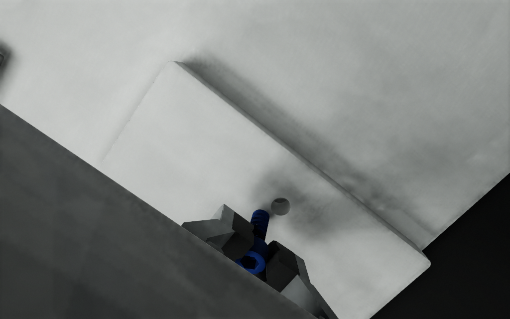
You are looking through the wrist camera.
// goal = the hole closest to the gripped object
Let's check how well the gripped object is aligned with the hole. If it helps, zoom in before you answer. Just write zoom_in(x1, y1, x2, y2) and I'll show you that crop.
zoom_in(230, 170, 330, 270)
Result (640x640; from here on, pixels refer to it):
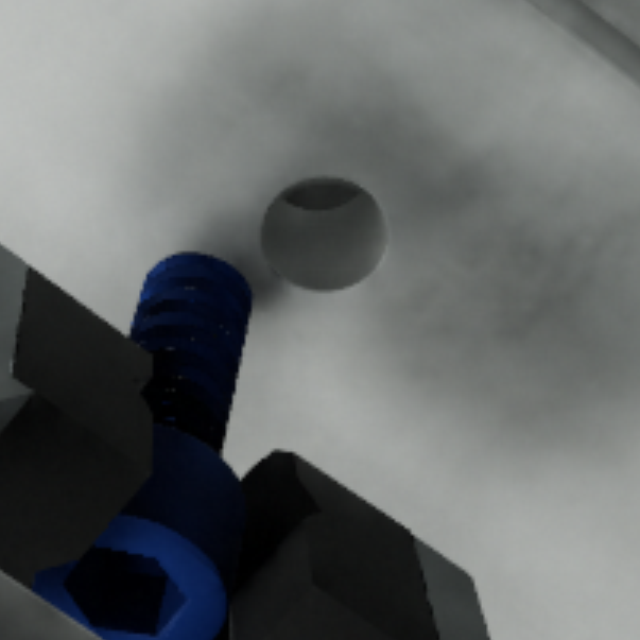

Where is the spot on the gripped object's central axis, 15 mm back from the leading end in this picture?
[162, 439]

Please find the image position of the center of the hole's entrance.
[324, 235]

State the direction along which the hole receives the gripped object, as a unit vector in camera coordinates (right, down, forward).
[0.04, -0.28, 0.96]

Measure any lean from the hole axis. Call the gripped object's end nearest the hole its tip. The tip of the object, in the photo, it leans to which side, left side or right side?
right

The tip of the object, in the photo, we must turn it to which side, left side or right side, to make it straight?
left

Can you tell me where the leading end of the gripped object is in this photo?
[198, 292]

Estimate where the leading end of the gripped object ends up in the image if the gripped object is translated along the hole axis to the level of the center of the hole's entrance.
[199, 278]

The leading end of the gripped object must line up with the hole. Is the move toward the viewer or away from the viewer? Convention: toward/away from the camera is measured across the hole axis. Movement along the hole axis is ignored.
Toward

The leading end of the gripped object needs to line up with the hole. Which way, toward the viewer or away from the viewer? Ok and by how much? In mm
3 mm toward

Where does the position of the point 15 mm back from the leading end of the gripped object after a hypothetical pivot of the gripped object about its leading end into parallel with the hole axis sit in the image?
[193, 403]

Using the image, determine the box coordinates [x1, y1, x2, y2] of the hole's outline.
[263, 179, 386, 290]

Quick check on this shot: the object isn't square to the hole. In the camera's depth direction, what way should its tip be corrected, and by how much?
Away from the camera, 11°

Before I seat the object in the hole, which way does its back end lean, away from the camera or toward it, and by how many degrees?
Away from the camera, by 11 degrees.

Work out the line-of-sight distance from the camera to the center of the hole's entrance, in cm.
13.5 cm

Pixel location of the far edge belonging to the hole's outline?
[325, 291]

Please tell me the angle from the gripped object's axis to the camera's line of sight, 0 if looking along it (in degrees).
40

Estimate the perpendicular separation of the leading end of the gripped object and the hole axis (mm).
10
